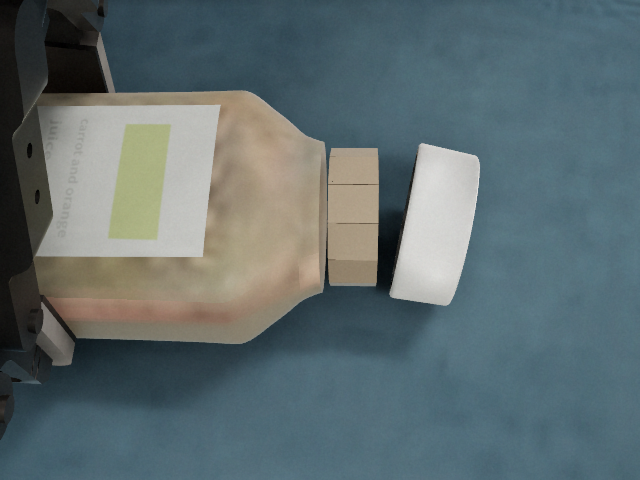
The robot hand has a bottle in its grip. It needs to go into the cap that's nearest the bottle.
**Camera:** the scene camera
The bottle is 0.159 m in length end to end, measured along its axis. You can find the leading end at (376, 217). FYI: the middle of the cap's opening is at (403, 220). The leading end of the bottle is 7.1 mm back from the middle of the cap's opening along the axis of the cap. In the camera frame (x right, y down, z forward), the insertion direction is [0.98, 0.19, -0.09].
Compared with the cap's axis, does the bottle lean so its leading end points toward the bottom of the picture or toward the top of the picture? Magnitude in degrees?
up, 10°
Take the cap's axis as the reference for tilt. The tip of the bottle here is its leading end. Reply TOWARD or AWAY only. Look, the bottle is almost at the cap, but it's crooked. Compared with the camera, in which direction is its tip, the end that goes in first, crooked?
AWAY
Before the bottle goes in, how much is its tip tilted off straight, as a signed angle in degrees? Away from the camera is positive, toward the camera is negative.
+3°
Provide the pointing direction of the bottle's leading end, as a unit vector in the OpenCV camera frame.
[1.00, 0.01, -0.06]
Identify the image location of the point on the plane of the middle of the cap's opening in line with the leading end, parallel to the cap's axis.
(403, 223)
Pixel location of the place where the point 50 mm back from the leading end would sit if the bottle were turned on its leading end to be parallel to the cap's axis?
(191, 182)
